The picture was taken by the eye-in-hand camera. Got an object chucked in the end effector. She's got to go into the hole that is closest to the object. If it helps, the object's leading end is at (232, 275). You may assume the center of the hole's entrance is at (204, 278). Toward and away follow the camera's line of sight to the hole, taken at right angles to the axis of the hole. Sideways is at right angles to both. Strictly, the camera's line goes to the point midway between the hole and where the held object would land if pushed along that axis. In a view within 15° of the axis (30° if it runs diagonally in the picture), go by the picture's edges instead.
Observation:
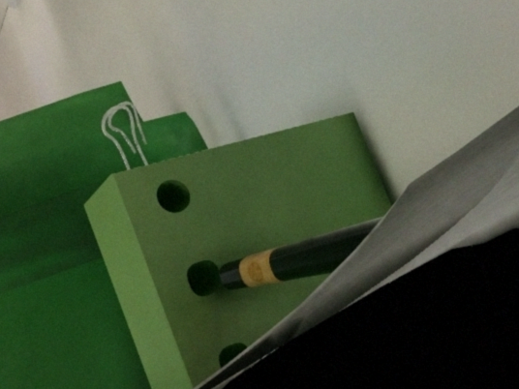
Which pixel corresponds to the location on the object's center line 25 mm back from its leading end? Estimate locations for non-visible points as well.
(266, 267)
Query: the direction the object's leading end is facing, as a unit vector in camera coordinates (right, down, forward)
[-0.44, 0.17, 0.88]
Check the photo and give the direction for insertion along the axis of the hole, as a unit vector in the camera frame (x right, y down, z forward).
[-0.52, 0.28, 0.81]
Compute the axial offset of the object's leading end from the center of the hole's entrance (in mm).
1.7 mm
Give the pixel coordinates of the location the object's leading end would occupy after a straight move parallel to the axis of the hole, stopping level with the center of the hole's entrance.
(229, 276)
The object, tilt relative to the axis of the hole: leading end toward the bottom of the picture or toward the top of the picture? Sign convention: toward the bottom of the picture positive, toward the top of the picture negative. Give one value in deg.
-4
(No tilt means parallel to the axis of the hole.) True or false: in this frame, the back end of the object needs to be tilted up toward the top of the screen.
True
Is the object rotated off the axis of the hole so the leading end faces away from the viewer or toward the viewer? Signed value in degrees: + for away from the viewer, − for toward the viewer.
8
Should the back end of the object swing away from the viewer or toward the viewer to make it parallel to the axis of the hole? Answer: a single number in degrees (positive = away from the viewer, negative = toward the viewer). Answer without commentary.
8
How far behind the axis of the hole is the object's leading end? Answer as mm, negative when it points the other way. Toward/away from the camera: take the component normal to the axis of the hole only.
5.9
